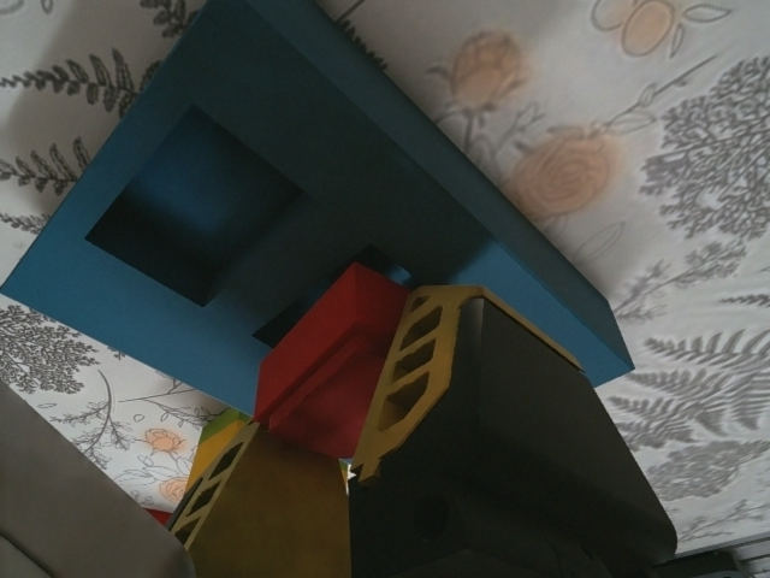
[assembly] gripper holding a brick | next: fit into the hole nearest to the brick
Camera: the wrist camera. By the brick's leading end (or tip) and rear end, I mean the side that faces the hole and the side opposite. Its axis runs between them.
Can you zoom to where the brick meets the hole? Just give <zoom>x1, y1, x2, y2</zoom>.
<zoom>200, 198, 580, 578</zoom>
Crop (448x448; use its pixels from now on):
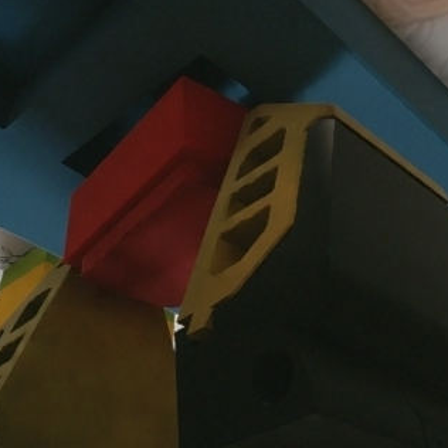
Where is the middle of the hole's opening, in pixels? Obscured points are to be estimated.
[179, 148]
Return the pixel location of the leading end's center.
[179, 165]
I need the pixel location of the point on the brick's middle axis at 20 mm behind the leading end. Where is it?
[181, 236]
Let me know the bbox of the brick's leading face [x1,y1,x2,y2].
[70, 74, 296, 234]
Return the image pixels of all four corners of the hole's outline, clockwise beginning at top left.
[60, 162], [201, 53], [304, 134], [162, 221]
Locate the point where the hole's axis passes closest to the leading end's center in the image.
[177, 165]
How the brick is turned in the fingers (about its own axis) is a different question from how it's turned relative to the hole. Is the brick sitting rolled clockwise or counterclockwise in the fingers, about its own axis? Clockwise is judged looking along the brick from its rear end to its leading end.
Counterclockwise
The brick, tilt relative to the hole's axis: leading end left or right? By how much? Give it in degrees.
Left, 4°
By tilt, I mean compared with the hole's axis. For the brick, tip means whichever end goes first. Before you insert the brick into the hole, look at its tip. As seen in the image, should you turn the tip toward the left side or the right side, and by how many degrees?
The right side, 4 degrees
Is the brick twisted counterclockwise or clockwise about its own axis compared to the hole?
Counterclockwise
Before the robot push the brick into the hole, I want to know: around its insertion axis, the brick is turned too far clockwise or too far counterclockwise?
Too far counterclockwise
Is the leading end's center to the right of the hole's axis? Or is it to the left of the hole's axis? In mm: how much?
0 mm
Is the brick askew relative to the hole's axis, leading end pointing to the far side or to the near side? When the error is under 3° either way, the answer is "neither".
neither
